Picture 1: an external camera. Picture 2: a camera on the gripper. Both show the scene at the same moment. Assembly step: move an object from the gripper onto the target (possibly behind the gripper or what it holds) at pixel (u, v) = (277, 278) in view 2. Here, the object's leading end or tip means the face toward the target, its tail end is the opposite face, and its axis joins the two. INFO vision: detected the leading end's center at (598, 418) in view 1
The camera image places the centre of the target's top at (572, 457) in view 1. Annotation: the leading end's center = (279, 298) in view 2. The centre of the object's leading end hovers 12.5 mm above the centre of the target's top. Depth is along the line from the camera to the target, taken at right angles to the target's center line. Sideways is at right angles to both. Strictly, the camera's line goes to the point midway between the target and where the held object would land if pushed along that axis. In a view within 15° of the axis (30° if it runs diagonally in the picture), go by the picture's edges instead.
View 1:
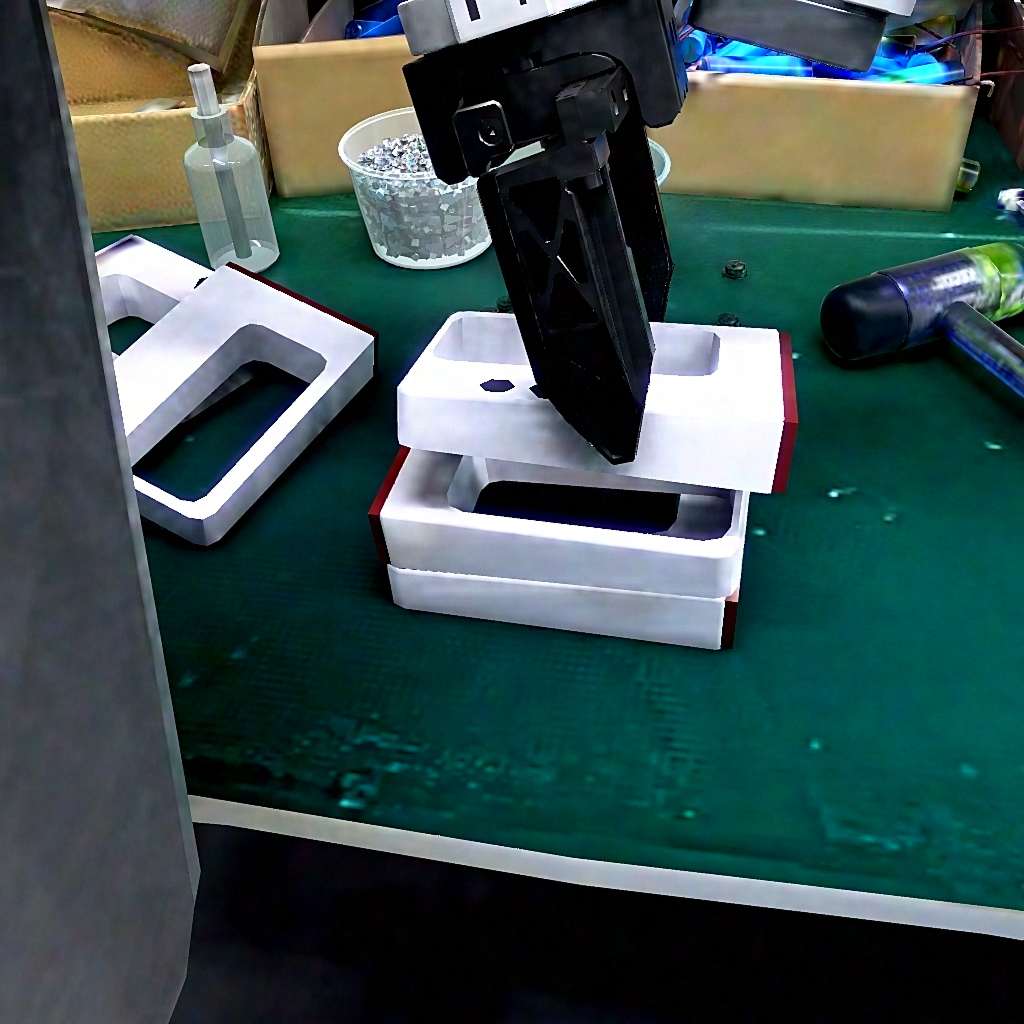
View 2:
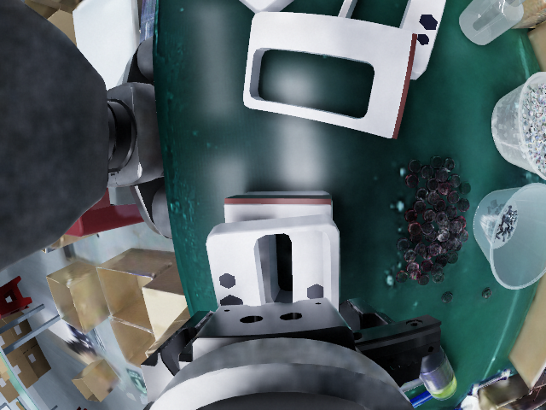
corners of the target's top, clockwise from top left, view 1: (437, 375), (758, 405), (738, 559), (369, 513)
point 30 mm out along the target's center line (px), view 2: (265, 303)
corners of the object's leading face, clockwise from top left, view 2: (210, 224), (332, 213), (331, 350), (238, 357)
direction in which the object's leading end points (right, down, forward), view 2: [0.00, -0.24, 0.97]
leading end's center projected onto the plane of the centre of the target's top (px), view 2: (283, 288)
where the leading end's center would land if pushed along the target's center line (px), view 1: (598, 452)

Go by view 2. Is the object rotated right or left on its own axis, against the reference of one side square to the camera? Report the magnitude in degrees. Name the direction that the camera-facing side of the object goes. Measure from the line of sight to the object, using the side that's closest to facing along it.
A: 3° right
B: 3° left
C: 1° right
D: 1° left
B

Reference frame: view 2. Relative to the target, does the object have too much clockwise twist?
No.

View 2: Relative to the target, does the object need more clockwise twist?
Yes.

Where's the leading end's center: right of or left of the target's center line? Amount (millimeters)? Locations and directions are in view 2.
6.0 mm right

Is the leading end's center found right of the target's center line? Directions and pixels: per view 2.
yes

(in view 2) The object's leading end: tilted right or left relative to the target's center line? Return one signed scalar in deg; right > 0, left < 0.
-14

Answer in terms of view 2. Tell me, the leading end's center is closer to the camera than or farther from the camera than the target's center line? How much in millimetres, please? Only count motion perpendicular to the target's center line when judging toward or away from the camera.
5.3 mm farther

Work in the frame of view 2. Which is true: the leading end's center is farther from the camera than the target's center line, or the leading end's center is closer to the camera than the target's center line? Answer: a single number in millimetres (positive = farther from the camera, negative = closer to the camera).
5.3
